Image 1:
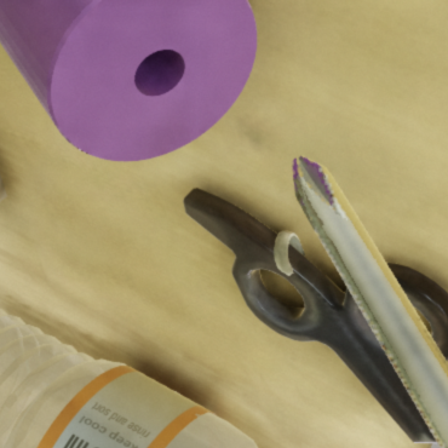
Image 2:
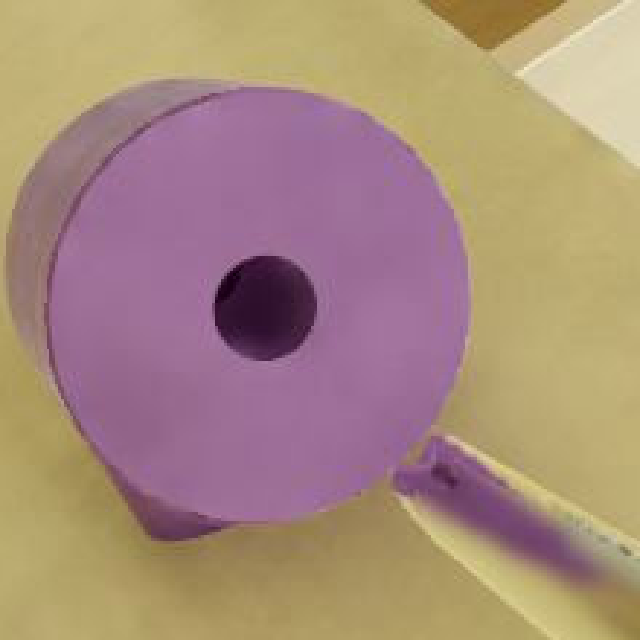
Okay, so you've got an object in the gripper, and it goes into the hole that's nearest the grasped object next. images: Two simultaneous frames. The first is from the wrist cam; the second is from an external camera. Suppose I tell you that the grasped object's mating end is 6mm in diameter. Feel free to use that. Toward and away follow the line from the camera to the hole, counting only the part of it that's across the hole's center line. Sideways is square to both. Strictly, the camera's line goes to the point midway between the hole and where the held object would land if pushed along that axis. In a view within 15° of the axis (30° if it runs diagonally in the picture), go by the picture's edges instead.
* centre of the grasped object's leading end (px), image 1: (298, 161)
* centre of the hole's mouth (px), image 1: (160, 73)
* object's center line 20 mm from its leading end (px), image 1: (363, 269)
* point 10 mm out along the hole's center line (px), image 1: (192, 114)
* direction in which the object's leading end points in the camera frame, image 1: [-0.45, -0.77, 0.45]
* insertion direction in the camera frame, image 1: [-0.56, -0.70, 0.44]
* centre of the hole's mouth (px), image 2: (265, 308)
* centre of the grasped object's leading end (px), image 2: (424, 472)
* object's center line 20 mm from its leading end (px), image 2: (502, 527)
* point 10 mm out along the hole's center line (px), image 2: (298, 327)
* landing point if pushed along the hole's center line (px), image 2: (320, 399)
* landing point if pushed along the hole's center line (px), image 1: (210, 57)
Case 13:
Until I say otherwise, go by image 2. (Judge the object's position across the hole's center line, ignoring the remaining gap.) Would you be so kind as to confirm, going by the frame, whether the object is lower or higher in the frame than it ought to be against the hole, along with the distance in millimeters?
Lower, 7.4 mm
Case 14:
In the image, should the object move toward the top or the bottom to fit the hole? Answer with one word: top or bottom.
top
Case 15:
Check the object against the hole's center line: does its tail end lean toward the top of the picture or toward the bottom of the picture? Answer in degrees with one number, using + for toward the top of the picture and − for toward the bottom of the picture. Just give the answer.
5
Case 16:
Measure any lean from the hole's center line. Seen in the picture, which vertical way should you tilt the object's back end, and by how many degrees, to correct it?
Down, 5°
